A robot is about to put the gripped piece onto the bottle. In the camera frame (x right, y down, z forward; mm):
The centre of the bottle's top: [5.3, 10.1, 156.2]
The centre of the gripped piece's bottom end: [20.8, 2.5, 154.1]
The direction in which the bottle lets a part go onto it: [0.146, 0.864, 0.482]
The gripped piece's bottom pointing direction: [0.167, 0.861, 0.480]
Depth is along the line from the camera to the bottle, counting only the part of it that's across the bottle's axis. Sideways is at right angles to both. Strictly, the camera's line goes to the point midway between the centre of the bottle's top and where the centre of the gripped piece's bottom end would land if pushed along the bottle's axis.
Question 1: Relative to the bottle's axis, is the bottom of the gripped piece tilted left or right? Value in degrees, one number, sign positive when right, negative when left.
1
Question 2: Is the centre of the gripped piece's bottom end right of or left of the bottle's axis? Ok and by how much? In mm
Right, 16.5 mm
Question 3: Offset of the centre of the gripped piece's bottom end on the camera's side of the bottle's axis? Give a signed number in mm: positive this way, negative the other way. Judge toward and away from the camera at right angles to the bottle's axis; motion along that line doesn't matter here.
-2.0
